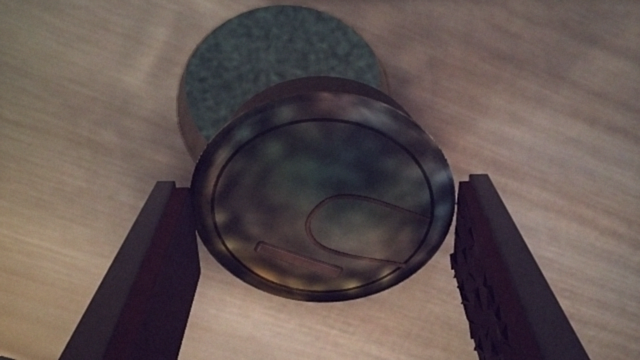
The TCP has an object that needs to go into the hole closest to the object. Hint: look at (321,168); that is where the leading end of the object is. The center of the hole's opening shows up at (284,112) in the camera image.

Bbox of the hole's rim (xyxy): [178, 5, 390, 205]
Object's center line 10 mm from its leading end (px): (321,199)
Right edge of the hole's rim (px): (391,99)
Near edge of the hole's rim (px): (270,5)
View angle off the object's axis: 35 deg
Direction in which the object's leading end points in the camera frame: [0.01, -0.59, 0.81]
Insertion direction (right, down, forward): [-0.07, -0.45, 0.89]
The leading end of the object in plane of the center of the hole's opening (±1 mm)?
No
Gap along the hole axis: 12 mm
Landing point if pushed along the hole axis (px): (317,145)
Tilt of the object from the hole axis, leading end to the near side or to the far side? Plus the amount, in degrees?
9 deg to the near side
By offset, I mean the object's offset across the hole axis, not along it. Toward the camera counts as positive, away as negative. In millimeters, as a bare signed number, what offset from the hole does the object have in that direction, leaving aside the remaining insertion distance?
-9
